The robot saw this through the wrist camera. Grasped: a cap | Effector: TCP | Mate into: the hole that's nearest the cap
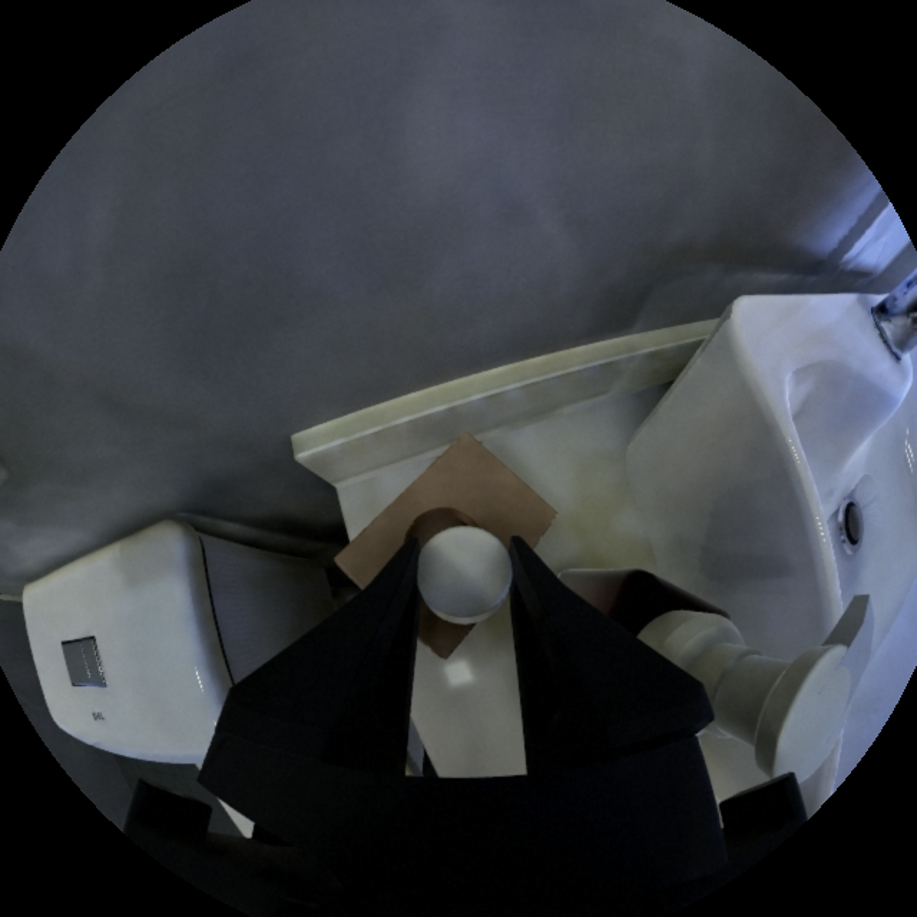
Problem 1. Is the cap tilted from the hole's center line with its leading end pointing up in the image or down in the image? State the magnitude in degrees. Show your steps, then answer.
Leading end at [464, 581]
10 mm back along its center line: [464, 573]
If it were straight, that would be at [472, 578]
The difference has a component of 4.8 px up in the image
At about 3.07 px/mm, that's 4.8 / 3.07 = 1.6 mm
Its rear end leans asin(1.6 / 10) = 9° that way, so its leading end points down in the image
Final answer: 9° down

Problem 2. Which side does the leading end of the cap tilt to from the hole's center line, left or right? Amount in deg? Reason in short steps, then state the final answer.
Leading end at [464, 581]
10 mm back along its center line: [464, 573]
If it were straight, that would be at [472, 578]
The difference has a component of 8.0 px left
At about 3.02 px/mm, that's 8.0 / 3.02 = 2.6 mm
Its rear end leans asin(2.6 / 10) = 15° that way, so its leading end points right
Final answer: 15° right

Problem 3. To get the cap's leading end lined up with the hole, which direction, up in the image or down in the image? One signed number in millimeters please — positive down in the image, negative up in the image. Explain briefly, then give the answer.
Leading end at [464, 581], hole at [446, 547]
Gap along the axis ≈ 17.5 mm
Pushed straight in, it lands at [452, 584]
Its miss has a component of 36.8 px down in the image
Scale that way ≈ 2.46 px/mm
Offset = 36.8 / 2.46 = 15.0 mm
Final answer: -15.0

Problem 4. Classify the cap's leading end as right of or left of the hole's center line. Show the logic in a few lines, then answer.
Leading end at [464, 581], hole at [446, 547]
Gap along the axis ≈ 17.5 mm
Pushed straight in, it lands at [452, 584]
Its miss has a component of 6.3 px right
Scale that way ≈ 2.46 px/mm
Offset = 6.3 / 2.46 = 2.6 mm
Final answer: Right
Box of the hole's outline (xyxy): [404, 507, 486, 589]
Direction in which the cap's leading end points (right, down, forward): [0.02, 0.57, 0.82]
